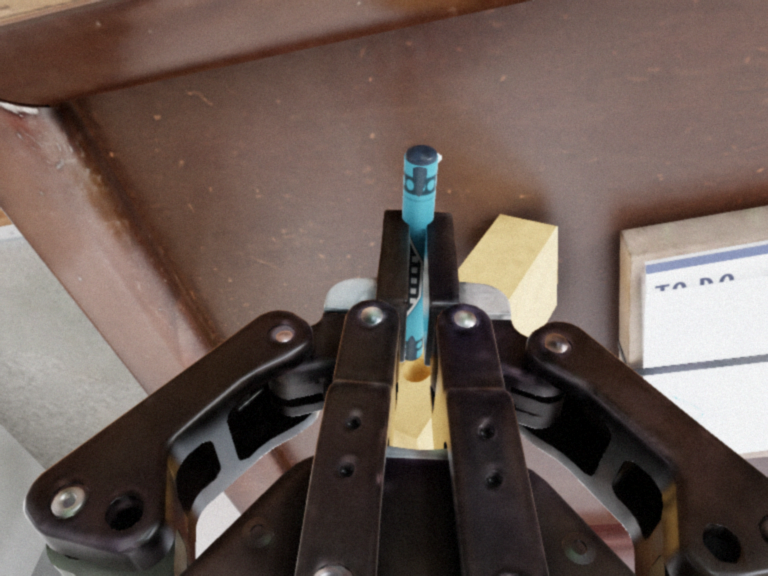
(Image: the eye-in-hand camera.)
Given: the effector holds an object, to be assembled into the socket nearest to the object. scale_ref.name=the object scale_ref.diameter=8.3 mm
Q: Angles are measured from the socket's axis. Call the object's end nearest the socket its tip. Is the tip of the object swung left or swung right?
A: It's swung left.
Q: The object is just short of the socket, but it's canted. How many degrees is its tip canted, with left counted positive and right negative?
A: +10°
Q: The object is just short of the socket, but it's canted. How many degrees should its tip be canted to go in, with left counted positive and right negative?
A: -10°
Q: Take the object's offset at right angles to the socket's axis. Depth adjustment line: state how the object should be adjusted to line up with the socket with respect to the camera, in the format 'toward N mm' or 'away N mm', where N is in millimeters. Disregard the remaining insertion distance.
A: toward 3.9 mm
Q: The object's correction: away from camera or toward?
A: Toward the camera.
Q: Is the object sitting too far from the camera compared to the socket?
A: Yes
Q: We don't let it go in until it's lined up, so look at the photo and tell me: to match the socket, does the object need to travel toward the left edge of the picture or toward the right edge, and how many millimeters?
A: Toward the right edge, 1.0 mm
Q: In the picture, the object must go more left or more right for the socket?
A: More right
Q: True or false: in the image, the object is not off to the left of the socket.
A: False
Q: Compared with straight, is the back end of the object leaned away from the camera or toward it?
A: Toward the camera
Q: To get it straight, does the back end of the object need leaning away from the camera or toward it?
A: Away from the camera
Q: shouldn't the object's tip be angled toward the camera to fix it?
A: yes
